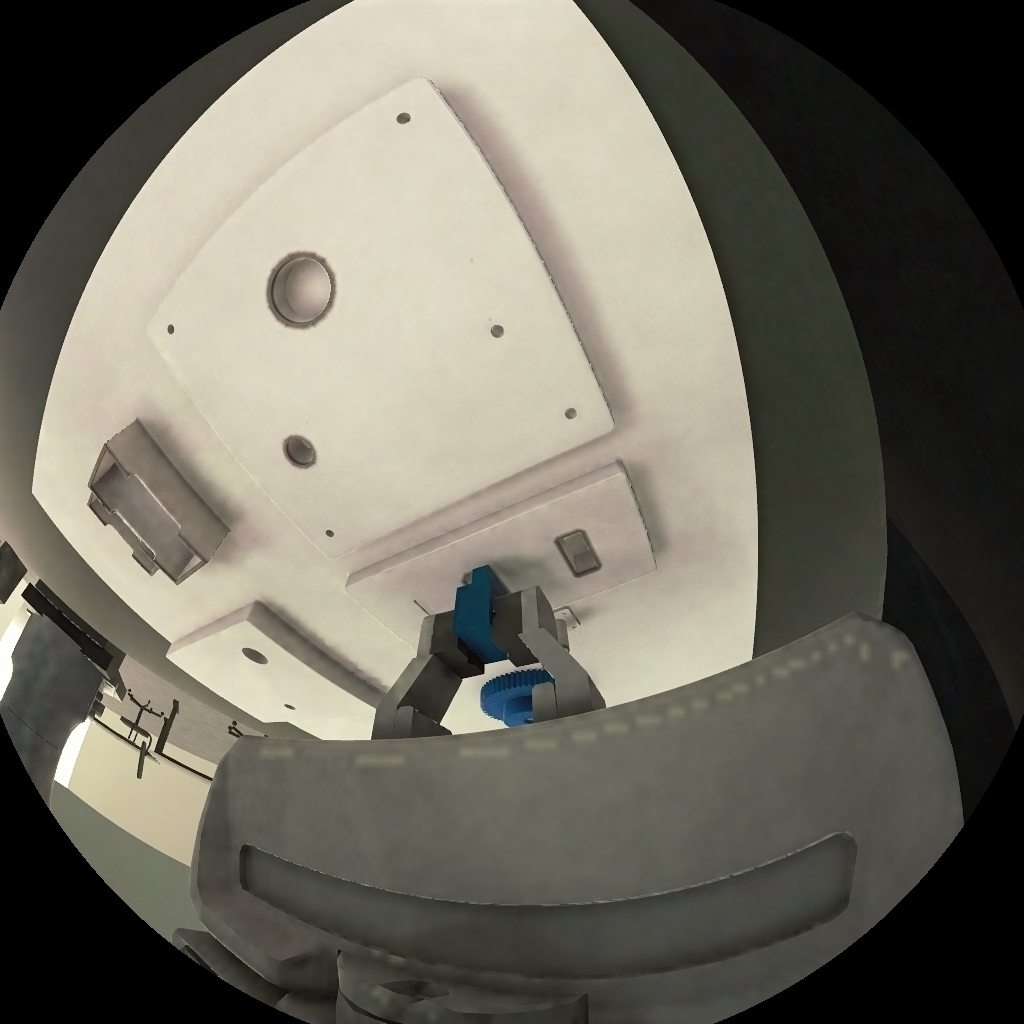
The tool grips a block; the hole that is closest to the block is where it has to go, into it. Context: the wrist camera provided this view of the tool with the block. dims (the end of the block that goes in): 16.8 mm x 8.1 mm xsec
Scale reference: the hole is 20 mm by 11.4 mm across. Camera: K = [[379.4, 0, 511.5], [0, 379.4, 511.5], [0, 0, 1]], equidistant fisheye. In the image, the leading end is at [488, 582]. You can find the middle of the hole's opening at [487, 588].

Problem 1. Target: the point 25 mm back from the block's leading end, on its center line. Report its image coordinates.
[486, 642]

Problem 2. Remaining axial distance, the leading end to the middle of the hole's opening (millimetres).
6.5 mm

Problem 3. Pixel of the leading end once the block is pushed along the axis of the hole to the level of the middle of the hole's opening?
[488, 569]

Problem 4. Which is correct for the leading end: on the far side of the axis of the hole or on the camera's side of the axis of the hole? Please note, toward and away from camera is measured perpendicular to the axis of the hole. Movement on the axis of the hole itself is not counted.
Camera's side

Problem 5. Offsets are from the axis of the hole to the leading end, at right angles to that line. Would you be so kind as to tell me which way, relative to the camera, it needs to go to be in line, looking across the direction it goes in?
Away from the camera

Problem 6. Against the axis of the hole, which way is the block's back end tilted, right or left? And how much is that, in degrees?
Left, 1°

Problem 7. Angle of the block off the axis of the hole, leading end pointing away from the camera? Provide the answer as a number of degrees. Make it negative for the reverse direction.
0

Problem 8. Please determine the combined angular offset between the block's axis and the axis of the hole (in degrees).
1°
